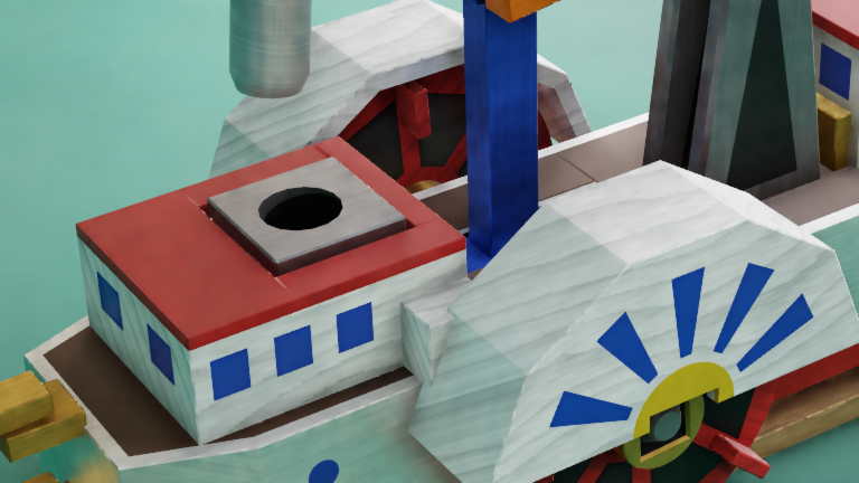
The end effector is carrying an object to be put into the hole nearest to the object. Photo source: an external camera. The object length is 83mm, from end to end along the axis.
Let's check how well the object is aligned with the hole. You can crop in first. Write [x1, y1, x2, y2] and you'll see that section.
[130, 0, 510, 380]
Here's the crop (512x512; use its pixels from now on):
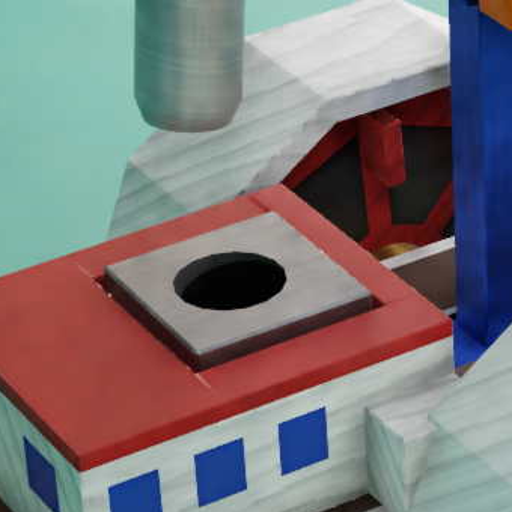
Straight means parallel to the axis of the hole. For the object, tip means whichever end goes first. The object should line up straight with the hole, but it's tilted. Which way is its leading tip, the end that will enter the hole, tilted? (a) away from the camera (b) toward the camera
b
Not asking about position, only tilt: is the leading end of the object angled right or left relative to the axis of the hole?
left
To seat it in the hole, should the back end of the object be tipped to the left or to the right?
left
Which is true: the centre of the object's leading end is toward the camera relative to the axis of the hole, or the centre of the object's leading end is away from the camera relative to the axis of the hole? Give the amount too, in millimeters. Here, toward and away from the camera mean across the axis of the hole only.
8.5 mm away
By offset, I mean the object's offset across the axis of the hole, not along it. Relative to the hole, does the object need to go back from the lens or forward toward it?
Forward toward the lens, 8.5 mm.
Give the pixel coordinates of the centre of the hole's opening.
(230, 280)
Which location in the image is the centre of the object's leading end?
(187, 118)
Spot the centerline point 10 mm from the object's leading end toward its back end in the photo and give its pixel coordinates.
(189, 44)
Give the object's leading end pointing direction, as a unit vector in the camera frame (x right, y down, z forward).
[-0.05, 0.92, 0.38]
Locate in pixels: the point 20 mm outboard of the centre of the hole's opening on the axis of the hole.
(219, 146)
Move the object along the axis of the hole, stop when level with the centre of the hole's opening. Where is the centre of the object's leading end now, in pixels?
(198, 250)
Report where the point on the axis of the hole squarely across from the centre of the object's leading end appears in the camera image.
(219, 147)
